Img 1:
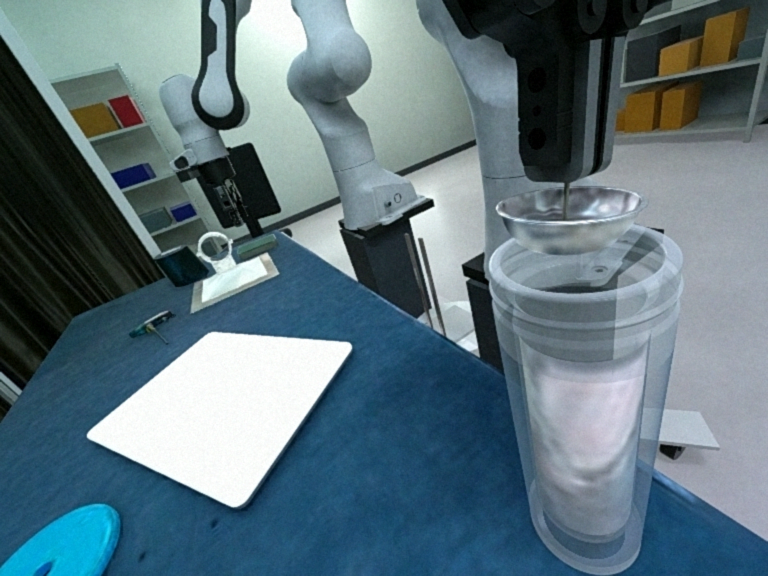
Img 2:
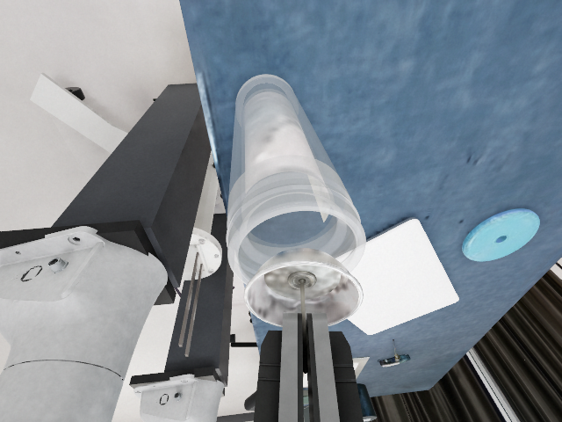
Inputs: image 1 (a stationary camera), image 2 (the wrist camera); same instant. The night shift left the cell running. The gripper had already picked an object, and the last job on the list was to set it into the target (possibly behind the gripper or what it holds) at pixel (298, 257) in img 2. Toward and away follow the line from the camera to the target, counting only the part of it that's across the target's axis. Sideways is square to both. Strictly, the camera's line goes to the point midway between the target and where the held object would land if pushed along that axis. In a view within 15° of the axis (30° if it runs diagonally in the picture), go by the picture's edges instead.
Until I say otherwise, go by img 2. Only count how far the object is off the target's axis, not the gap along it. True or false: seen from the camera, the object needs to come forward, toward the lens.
True

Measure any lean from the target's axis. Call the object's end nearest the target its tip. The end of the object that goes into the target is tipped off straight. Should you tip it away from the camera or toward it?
toward

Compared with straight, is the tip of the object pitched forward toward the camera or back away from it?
The tip is pitched back away from the camera.

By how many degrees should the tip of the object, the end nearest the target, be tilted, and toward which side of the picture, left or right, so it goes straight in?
7° to the left

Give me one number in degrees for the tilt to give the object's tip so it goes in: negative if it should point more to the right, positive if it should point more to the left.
+7°
